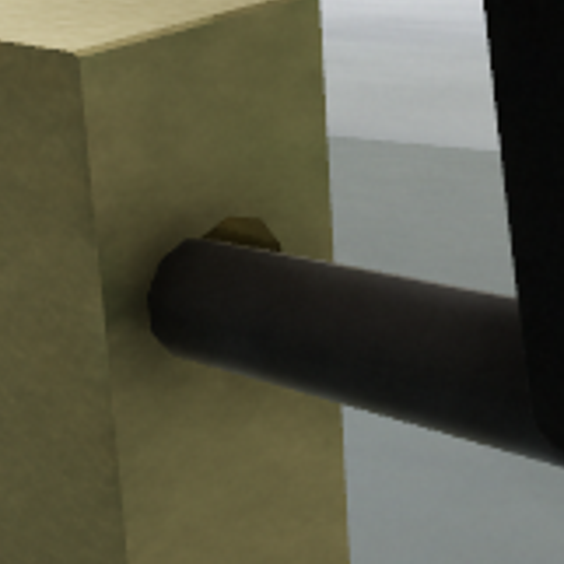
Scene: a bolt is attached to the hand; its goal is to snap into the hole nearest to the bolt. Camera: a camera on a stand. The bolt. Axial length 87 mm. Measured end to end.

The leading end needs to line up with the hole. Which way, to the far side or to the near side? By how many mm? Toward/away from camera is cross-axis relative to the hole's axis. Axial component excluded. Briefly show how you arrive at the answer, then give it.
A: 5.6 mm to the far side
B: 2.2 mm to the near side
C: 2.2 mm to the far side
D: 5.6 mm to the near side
Leading end at (193, 297), hole at (233, 283)
Gap along the axis ≈ 1.4 mm
Pushed straight in, it lands at (182, 294)
Its miss has a component of 44.2 px to the near side
Scale that way ≈ 7.83 px/mm
Offset = 44.2 / 7.83 = 5.6 mm
Answer: A
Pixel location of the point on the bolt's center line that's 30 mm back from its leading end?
(474, 363)
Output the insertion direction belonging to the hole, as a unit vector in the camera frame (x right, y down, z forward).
[-0.52, -0.17, 0.84]
